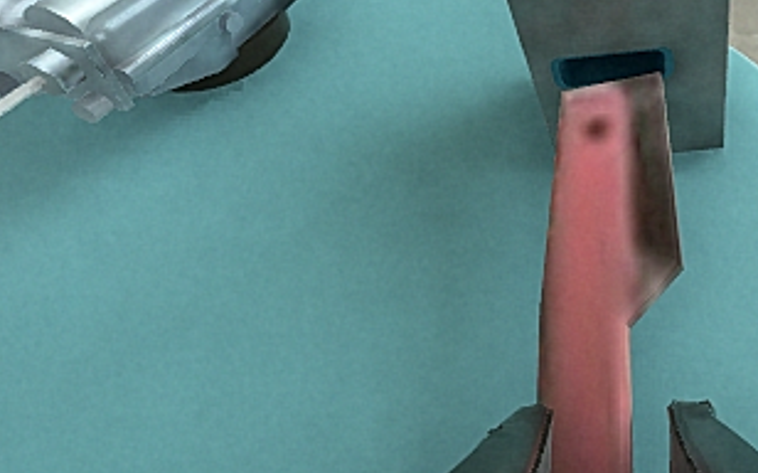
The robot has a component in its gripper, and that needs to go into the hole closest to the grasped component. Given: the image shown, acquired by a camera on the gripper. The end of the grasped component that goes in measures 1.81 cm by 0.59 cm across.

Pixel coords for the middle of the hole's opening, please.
[612, 68]
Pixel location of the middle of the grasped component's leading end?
[612, 84]
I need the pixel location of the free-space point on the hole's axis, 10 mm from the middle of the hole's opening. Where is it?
[614, 112]
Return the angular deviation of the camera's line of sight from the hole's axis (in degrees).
48
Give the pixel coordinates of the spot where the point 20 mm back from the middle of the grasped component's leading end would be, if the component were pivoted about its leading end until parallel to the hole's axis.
[616, 190]
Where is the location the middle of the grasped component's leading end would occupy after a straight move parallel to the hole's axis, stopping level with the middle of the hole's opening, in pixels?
[611, 62]
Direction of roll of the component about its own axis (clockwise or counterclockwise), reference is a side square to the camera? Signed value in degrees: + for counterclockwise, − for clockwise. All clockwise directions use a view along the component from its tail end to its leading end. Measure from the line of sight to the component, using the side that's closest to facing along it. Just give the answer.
11
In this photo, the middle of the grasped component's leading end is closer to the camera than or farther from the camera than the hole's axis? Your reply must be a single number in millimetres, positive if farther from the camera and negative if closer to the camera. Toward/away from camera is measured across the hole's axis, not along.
-1.7
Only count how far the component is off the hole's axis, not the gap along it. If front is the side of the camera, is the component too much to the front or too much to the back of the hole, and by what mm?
Too much to the front, 1.7 mm.
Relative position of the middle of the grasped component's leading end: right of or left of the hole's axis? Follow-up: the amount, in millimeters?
0.2 mm left
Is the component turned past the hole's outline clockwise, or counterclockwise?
counterclockwise
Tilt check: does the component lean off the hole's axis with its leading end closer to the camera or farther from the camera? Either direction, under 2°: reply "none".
Closer
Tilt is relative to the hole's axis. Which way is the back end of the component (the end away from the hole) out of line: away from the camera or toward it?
Away from the camera
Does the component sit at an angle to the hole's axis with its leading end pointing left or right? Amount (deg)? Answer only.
0°
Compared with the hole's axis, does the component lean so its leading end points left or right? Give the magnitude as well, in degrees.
0°
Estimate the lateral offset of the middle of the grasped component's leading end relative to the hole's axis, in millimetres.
1.7
